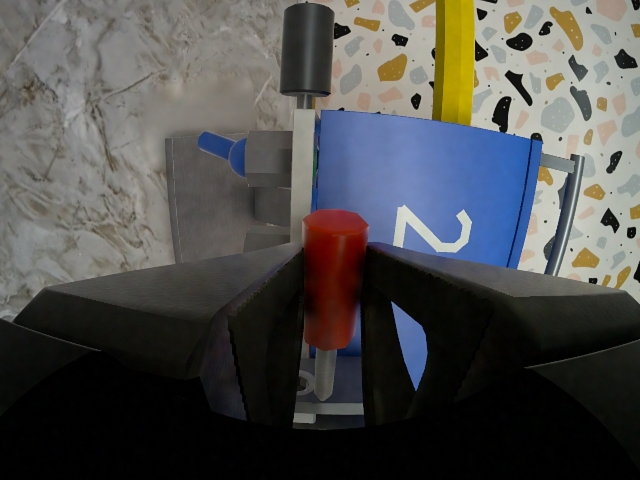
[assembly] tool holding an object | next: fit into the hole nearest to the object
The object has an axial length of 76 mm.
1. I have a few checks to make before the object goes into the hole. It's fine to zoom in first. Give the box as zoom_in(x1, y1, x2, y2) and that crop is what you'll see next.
zoom_in(260, 320, 420, 480)
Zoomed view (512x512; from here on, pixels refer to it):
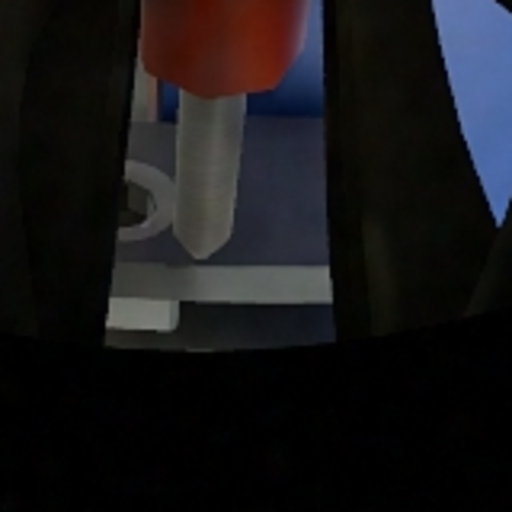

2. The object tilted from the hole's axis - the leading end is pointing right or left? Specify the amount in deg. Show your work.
Leading end at [200, 250]
30 mm back along its center line: [213, 89]
If it were straight, that would be at [214, 70]
The difference has a component of 1.9 px left
At about 9.52 px/mm, that's 1.9 / 9.52 = 0.2 mm
Its tail end leans asin(0.2 / 30) = 0° that way
Final answer: 0°

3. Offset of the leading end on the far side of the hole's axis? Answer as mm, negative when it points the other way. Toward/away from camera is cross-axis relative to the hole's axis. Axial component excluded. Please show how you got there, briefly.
Leading end at [200, 250], hole at [122, 199]
Gap along the axis ≈ 6.8 mm
Pushed straight in, it lands at [197, 282]
Its miss has a component of 80.3 px toward the camera
Scale that way ≈ 5.43 px/mm
Offset = 80.3 / 5.43 = 14.8 mm
Final answer: -14.8

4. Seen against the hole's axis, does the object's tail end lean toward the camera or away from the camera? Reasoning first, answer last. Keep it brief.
Leading end at [200, 250]
30 mm back along its center line: [213, 89]
If it were straight, that would be at [214, 70]
The difference has a component of 18.4 px toward the camera
At about 5.99 px/mm, that's 18.4 / 5.99 = 3.1 mm
Its tail end leans asin(3.1 / 30) = 6° that way, so its leading end points away from the camera
Final answer: toward
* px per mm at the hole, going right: 7.2
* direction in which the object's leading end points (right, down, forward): [-0.04, 0.90, 0.44]
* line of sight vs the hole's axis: 43°
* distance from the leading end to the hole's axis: 18.1 mm
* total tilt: 6°
